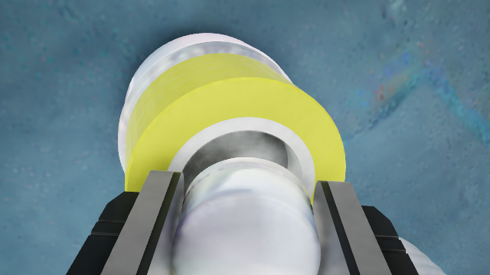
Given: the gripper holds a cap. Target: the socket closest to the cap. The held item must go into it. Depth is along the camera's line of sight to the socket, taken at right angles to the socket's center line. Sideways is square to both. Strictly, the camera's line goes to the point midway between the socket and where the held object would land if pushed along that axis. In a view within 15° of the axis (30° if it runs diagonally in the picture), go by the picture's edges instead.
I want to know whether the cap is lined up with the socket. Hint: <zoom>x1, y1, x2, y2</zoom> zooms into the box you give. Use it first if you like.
<zoom>100, 45, 330, 275</zoom>
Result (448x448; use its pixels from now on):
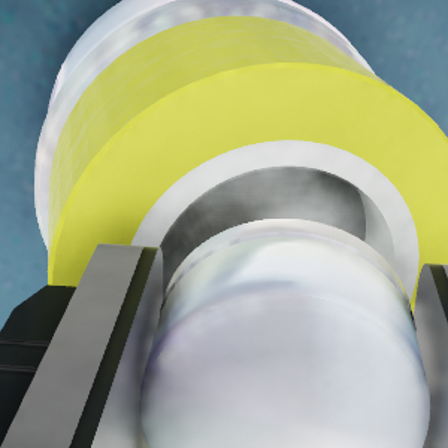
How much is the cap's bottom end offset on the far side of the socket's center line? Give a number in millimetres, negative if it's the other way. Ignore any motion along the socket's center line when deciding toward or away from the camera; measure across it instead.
2.6
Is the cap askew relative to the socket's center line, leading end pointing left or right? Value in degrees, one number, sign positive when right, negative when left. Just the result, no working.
14
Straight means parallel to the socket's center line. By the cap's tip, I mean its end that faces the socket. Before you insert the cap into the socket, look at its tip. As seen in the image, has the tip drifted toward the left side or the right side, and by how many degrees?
The right side, 14 degrees
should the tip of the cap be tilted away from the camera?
no
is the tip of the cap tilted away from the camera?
yes
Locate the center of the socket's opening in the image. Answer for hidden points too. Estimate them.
[277, 280]
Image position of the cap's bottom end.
[286, 323]
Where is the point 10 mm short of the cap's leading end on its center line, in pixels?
[285, 370]
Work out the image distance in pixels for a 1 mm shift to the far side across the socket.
6.7
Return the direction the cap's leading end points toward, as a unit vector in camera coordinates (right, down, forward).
[0.02, -0.36, 0.93]
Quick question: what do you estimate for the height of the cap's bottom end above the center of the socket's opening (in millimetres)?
5.8
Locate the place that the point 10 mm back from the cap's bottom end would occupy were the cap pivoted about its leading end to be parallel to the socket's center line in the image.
[308, 370]
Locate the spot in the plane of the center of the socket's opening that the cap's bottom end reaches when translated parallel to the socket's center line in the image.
[275, 300]
